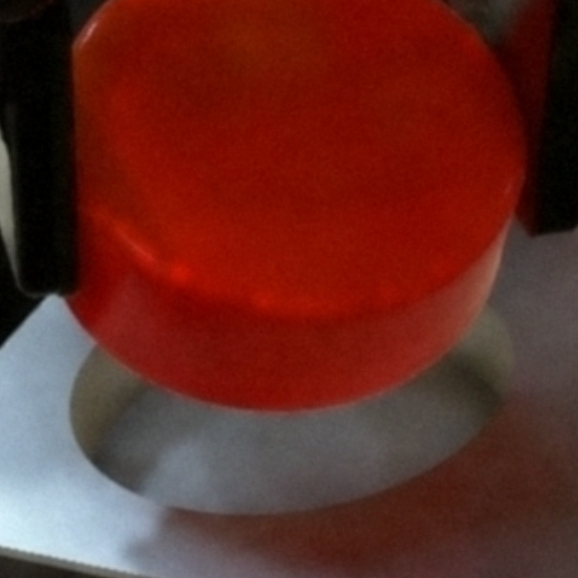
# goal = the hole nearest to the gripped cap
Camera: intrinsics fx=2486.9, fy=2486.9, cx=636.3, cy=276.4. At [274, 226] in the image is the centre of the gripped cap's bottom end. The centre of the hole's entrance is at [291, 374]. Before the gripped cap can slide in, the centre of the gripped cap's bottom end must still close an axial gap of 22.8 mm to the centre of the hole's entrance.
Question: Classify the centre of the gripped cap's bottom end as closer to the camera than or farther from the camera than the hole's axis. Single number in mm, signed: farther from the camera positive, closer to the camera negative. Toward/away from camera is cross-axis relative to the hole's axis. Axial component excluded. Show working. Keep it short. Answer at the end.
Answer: Lower end at [274, 226], hole at [291, 374]
Gap along the axis ≈ 22.8 mm
Pushed straight in, it lands at [292, 375]
Its miss has a component of 0.4 px closer to the camera
Scale that way ≈ 4.51 px/mm
Offset = 0.4 / 4.51 = 0.1 mm
=> -0.1
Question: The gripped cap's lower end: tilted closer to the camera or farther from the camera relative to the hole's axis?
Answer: farther
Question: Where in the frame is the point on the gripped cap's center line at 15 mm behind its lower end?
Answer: [288, 155]
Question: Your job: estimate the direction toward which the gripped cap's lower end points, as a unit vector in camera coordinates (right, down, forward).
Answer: [-0.23, 0.55, 0.80]
